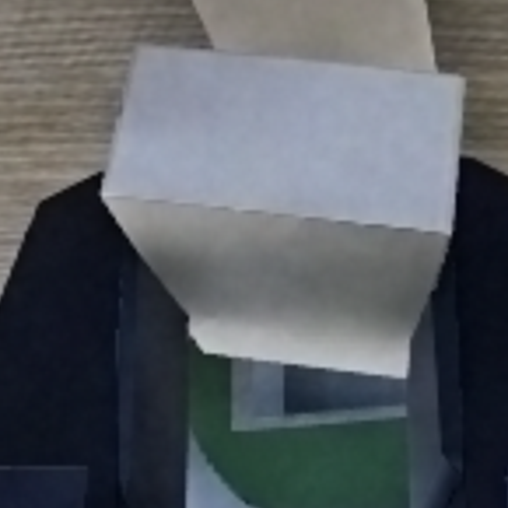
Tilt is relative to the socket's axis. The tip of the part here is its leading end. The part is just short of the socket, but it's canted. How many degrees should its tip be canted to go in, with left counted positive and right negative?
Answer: -11°

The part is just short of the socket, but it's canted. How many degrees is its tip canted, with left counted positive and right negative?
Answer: +11°

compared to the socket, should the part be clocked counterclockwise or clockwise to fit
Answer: counterclockwise

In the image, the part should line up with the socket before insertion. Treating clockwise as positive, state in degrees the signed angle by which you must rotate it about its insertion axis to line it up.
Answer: -10°

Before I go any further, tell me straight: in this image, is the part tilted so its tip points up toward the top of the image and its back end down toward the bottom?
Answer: Yes

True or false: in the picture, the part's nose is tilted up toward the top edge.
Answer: True

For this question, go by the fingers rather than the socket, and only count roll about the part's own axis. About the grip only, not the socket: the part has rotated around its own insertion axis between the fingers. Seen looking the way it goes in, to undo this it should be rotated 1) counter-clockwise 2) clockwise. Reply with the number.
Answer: 1
